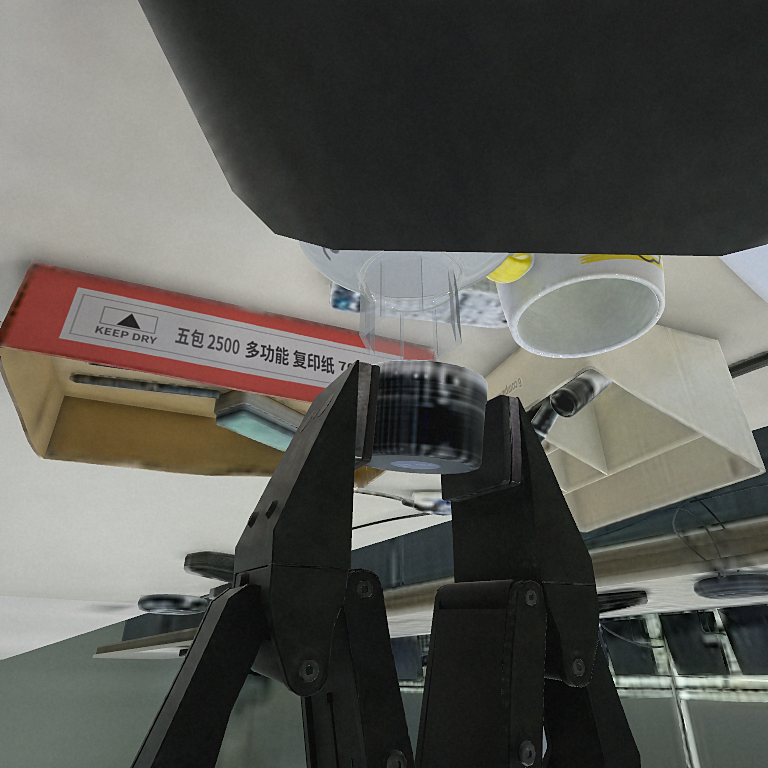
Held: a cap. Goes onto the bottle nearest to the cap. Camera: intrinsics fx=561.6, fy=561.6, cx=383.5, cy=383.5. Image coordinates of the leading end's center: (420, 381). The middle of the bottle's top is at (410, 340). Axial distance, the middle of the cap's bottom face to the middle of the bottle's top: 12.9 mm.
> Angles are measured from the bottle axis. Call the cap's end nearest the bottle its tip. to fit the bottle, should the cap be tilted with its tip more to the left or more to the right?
left

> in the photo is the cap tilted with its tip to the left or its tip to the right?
right

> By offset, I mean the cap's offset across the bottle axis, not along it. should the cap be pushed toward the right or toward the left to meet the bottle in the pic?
toward the left

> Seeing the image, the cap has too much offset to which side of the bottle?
The right

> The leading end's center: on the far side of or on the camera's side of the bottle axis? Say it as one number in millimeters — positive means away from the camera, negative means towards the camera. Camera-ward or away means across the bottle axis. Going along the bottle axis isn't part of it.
-1.9

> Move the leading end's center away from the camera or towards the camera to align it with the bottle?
away

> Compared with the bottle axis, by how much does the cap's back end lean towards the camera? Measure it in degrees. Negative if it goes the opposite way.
-11

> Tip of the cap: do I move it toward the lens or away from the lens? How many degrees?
Away from the lens, 11°
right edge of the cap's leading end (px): (487, 384)
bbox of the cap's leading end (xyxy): [354, 359, 487, 399]
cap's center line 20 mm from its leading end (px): (415, 464)
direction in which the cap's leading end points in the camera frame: [0.08, -0.96, 0.29]
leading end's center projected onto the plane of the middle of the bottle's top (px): (418, 335)
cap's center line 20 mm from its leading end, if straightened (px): (423, 460)
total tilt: 12°
